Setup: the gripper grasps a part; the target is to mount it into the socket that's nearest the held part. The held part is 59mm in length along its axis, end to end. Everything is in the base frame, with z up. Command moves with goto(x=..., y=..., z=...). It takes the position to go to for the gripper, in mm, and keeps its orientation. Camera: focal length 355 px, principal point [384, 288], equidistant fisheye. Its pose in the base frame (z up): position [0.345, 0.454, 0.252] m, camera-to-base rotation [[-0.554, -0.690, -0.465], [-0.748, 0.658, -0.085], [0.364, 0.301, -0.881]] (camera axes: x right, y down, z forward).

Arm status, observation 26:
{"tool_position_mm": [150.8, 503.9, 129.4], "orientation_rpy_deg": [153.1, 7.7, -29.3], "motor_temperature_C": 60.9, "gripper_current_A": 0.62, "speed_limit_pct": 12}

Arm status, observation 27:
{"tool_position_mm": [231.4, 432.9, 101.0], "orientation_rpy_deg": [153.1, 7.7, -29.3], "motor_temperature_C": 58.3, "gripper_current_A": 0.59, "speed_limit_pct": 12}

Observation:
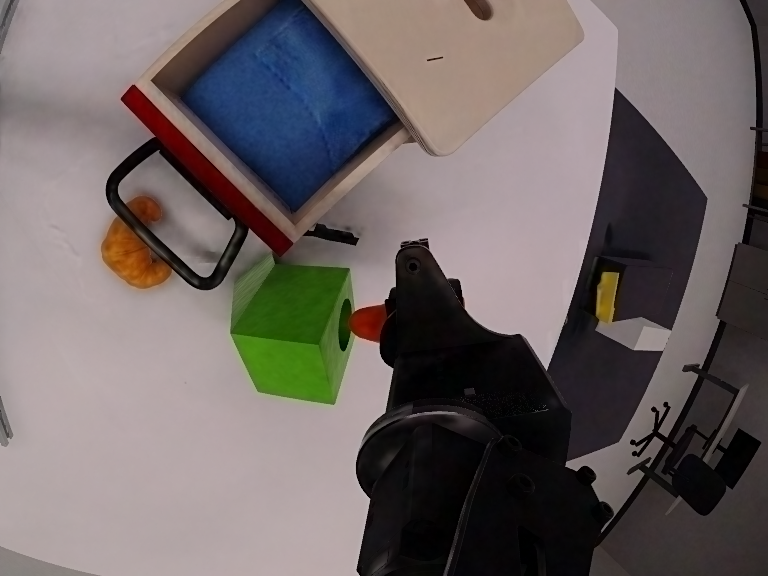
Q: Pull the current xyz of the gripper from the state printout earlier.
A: [231.4, 432.9, 101.0]
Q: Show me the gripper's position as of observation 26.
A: [150.8, 503.9, 129.4]
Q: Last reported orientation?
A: [153.1, 7.7, -29.3]
